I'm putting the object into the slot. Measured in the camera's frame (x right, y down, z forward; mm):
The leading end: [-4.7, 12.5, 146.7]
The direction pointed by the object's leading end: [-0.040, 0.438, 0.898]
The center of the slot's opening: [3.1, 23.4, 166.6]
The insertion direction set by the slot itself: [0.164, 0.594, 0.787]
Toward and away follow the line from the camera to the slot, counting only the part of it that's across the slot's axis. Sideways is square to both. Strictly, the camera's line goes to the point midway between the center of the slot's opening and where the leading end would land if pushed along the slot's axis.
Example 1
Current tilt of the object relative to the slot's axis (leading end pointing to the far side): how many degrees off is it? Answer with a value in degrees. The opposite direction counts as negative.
14
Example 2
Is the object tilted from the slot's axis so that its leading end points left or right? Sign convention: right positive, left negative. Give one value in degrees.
-8
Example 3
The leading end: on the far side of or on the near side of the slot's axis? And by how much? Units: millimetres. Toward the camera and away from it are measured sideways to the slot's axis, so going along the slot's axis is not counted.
near side, 2.0 mm
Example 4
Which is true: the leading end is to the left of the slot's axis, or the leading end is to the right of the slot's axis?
left
